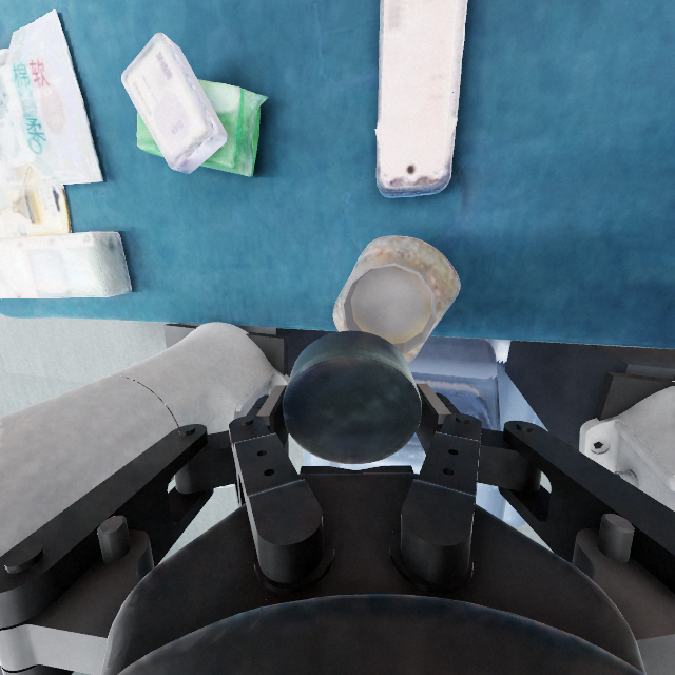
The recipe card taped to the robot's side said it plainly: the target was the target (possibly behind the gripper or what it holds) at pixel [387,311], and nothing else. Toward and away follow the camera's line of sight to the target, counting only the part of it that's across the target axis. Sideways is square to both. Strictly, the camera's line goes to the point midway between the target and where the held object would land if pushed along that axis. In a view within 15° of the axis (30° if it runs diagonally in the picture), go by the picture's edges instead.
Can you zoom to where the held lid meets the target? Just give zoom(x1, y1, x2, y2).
zoom(260, 200, 570, 510)
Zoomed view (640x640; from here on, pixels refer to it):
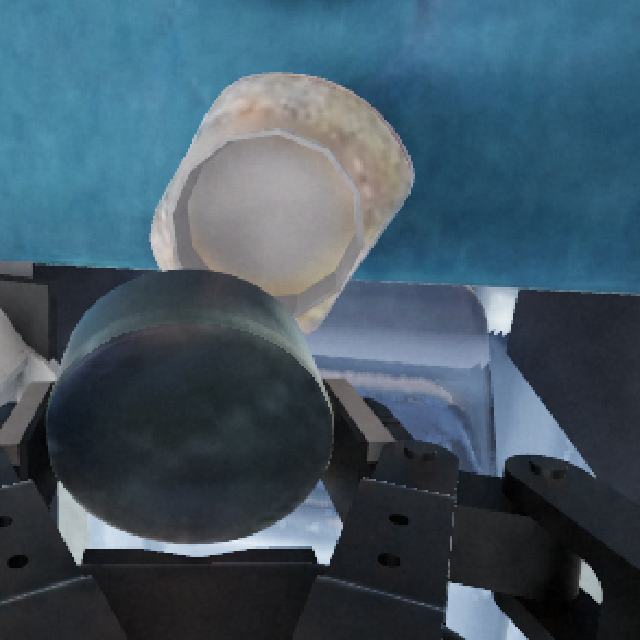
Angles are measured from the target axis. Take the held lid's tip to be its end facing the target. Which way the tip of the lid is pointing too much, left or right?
It points too much to the left.
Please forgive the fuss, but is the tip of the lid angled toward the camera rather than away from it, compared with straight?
Yes
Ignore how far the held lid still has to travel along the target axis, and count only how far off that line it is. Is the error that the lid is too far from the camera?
Yes
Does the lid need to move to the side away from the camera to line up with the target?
No
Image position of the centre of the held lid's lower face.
(187, 379)
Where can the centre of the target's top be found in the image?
(262, 229)
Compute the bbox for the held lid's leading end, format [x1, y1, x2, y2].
[63, 268, 310, 472]
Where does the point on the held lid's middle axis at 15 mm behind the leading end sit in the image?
(188, 418)
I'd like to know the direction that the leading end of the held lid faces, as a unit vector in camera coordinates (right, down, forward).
[0.02, -0.45, 0.89]
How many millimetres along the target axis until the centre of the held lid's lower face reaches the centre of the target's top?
Hard to tell when looking along the axis: about 25 to 44 mm. A side view would help.
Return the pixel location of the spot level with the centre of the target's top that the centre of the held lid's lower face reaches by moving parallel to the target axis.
(212, 331)
